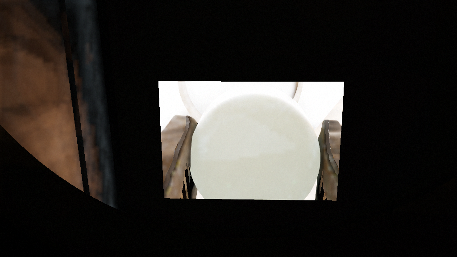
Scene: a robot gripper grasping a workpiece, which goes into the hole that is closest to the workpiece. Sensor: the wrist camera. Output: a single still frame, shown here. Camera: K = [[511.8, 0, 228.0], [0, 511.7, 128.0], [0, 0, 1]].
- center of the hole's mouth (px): [240, 77]
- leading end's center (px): [253, 143]
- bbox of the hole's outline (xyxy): [177, 13, 303, 139]
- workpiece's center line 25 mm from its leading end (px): [254, 164]
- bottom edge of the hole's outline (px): [239, 139]
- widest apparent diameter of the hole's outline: 127 px
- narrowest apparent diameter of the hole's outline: 125 px
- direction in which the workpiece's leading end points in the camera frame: [0.04, -0.17, 0.98]

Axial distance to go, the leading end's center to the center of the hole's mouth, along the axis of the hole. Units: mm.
Can't tell exactly when looking along the axis: roughly 0 to 12 mm. A look from the side would settle it.
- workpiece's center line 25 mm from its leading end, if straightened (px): [253, 162]
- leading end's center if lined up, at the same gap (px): [239, 78]
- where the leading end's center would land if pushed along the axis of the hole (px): [253, 140]

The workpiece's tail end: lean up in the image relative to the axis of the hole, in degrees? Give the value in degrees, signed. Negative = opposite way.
-1

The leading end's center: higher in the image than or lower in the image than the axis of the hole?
lower

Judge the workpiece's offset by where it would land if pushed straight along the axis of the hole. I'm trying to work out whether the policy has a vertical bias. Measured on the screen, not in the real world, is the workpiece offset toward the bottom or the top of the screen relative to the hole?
Bottom
